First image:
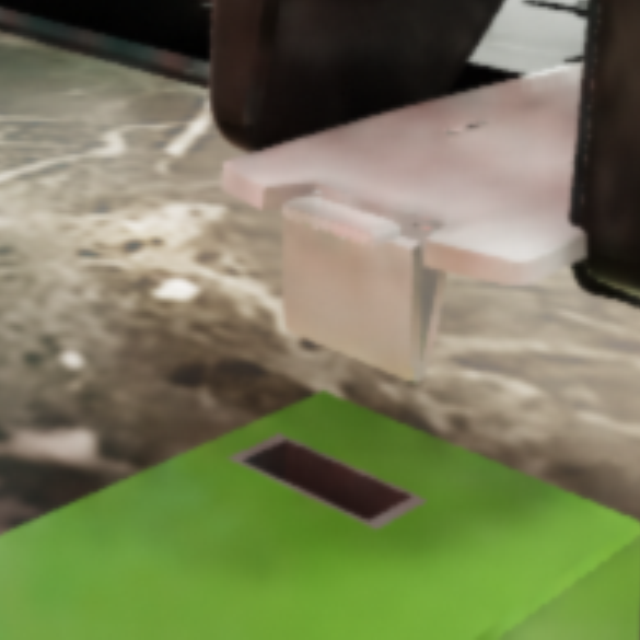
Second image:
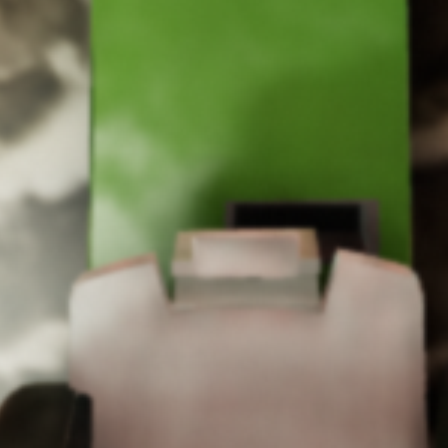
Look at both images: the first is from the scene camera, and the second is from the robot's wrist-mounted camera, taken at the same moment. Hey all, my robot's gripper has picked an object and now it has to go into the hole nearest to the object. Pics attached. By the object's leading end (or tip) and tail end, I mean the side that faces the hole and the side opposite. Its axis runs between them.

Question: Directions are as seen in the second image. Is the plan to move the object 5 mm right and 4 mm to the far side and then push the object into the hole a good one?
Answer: Yes. It's already straight, so go ahead.
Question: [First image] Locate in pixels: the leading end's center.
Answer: (354, 354)
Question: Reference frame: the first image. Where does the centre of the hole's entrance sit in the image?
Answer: (325, 478)
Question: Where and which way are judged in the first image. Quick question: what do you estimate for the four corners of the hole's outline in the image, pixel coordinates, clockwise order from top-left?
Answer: (241, 460), (286, 439), (412, 496), (368, 521)
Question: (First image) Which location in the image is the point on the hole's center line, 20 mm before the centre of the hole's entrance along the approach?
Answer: (335, 186)
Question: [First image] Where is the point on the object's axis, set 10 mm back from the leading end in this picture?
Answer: (362, 199)
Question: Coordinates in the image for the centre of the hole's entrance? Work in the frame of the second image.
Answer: (302, 231)
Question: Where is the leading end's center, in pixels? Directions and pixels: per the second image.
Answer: (246, 238)
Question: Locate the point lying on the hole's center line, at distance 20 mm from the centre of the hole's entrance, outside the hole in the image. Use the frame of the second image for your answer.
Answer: (321, 337)
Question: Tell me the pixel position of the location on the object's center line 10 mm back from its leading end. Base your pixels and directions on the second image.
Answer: (246, 291)
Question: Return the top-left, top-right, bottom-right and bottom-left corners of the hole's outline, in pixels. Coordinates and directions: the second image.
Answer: (236, 205), (367, 204), (368, 257), (235, 259)
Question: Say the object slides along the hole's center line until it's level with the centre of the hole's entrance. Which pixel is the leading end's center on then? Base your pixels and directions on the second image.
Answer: (243, 190)
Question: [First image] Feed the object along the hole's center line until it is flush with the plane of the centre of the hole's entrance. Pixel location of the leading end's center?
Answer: (348, 524)
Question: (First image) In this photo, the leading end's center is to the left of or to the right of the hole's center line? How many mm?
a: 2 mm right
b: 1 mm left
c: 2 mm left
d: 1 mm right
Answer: a
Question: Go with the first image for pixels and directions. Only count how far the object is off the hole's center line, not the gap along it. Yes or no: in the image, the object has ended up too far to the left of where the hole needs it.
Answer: No
